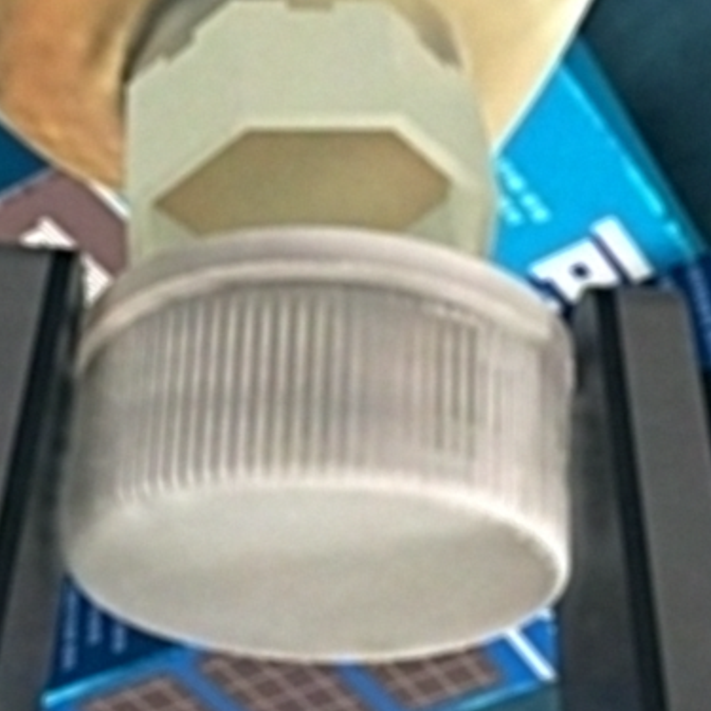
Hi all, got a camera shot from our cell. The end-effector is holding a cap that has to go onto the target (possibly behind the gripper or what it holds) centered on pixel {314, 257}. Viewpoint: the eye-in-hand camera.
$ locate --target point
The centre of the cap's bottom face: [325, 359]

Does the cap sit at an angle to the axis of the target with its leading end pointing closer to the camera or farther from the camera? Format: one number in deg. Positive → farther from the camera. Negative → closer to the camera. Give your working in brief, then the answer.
If it were straight, the cap would be seen about 47° from end-on
It's seen about 61° from end-on
Its rear end leans 61 - 47 = 14° farther from the camera, so its leading end points closer to the camera
So: -14

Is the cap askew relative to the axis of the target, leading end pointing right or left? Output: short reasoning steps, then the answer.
Leading end at [325, 359]
10 mm back along its center line: [320, 481]
If it were straight, that would be at [336, 461]
The difference has a component of 18.1 px left
At about 14.01 px/mm, that's 18.1 / 14.01 = 1.3 mm
Its rear end leans asin(1.3 / 10) = 7° that way, so its leading end points right
So: right

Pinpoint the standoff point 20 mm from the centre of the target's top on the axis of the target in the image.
[334, 448]

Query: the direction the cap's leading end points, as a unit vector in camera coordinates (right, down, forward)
[0.02, -0.87, 0.49]

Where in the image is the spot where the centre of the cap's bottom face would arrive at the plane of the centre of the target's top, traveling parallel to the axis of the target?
[314, 254]
